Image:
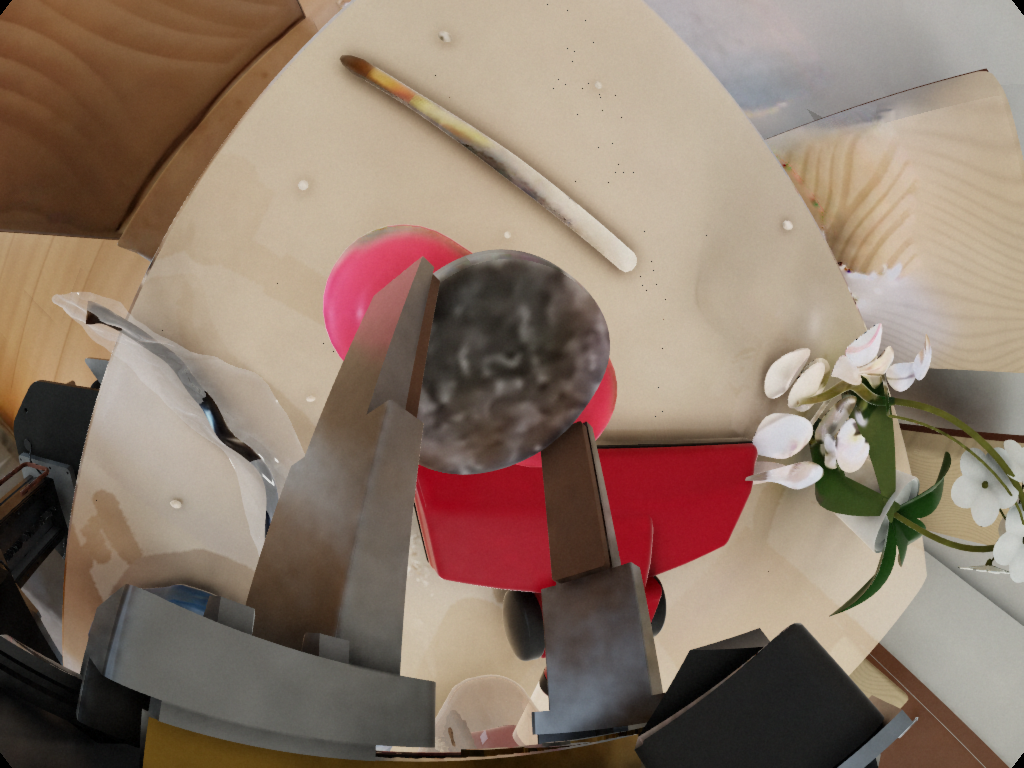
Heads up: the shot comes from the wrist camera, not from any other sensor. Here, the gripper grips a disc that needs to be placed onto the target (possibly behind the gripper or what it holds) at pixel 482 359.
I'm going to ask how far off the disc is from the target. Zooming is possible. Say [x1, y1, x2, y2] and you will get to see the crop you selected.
[160, 140, 650, 630]
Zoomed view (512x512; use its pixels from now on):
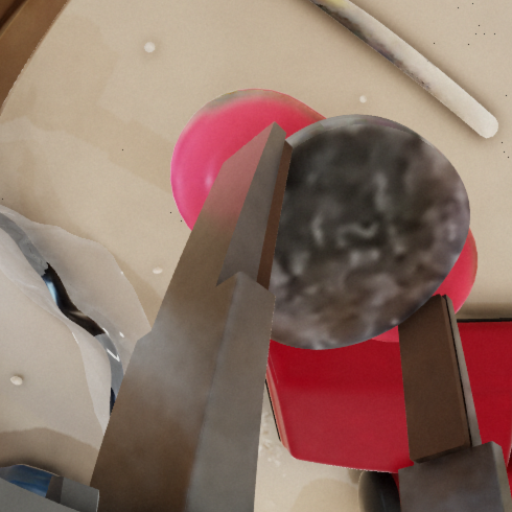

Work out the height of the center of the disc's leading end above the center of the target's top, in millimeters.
10.9 mm

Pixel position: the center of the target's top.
[337, 229]

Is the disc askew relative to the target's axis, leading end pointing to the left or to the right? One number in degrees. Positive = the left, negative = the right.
+5

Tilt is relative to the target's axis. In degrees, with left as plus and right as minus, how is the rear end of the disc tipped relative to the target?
-5°

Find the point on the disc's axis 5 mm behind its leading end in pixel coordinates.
[350, 248]

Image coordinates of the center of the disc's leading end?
[345, 238]

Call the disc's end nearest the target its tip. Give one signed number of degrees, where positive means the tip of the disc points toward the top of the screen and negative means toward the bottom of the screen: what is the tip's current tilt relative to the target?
14

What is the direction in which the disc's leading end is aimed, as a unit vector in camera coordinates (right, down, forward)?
[-0.31, -0.51, 0.80]

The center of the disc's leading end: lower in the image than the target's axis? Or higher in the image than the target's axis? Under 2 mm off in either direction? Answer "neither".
neither

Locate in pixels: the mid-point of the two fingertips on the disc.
[353, 243]

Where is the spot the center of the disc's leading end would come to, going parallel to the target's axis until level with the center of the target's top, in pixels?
[338, 228]

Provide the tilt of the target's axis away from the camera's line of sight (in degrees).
17°
